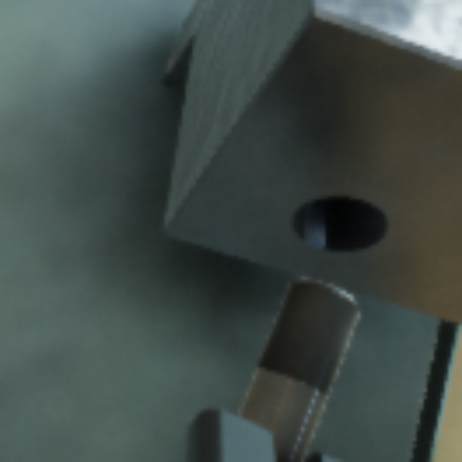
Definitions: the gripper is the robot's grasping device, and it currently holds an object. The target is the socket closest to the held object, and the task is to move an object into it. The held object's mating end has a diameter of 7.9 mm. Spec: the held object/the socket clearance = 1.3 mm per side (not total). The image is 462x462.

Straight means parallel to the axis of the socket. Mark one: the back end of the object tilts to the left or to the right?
left
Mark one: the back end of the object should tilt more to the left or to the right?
right
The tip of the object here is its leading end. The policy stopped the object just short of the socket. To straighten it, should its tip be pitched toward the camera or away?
Its tip should be pitched away from the camera.
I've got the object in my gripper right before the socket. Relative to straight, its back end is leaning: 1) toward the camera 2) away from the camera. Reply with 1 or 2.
2
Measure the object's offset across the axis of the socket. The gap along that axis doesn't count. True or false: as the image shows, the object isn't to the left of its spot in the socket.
False
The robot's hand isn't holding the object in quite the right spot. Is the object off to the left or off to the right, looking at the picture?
It's off to the left.
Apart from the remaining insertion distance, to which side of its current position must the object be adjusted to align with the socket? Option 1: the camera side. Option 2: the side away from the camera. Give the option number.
2
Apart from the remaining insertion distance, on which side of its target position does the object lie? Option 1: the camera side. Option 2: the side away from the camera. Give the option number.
1
